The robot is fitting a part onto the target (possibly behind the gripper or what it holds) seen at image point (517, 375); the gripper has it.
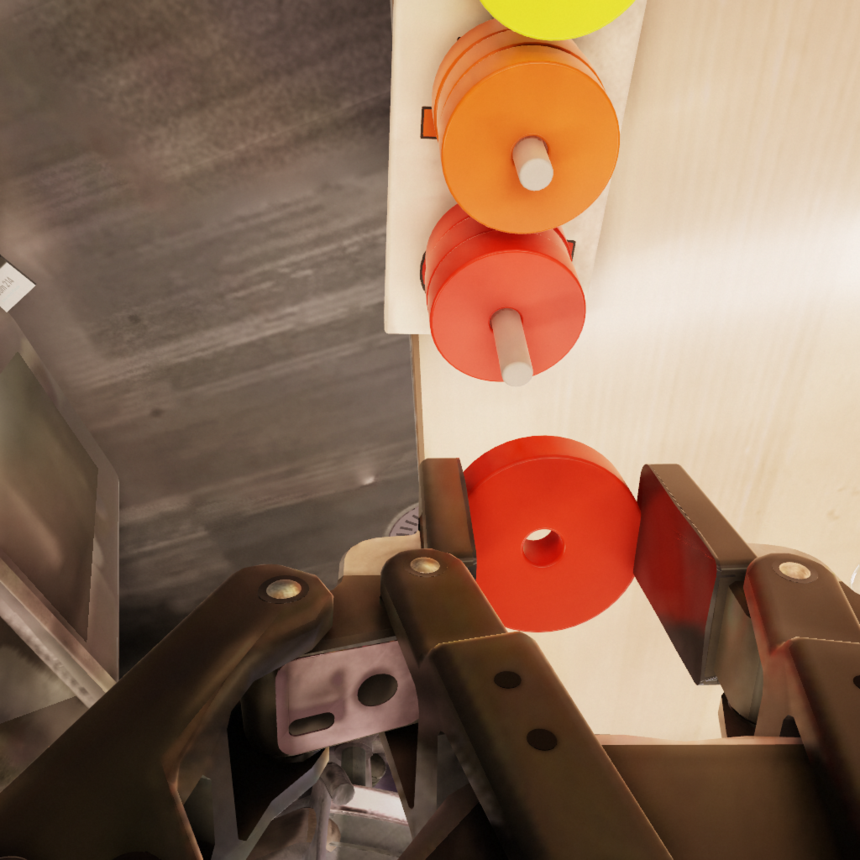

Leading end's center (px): [536, 522]
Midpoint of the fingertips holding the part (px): [543, 507]
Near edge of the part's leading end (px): [516, 437]
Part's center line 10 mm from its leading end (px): [545, 548]
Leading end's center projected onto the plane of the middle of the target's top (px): [513, 408]
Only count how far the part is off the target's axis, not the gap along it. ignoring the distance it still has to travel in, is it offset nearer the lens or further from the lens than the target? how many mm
further from the lens, 9.0 mm
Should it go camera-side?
Yes.
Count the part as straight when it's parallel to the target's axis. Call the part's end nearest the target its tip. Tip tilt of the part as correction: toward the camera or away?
As correction, the tip should be tilted 18° toward the camera.
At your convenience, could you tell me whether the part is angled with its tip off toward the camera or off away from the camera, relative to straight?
Away
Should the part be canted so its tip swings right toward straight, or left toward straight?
Right
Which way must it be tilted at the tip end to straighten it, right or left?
right
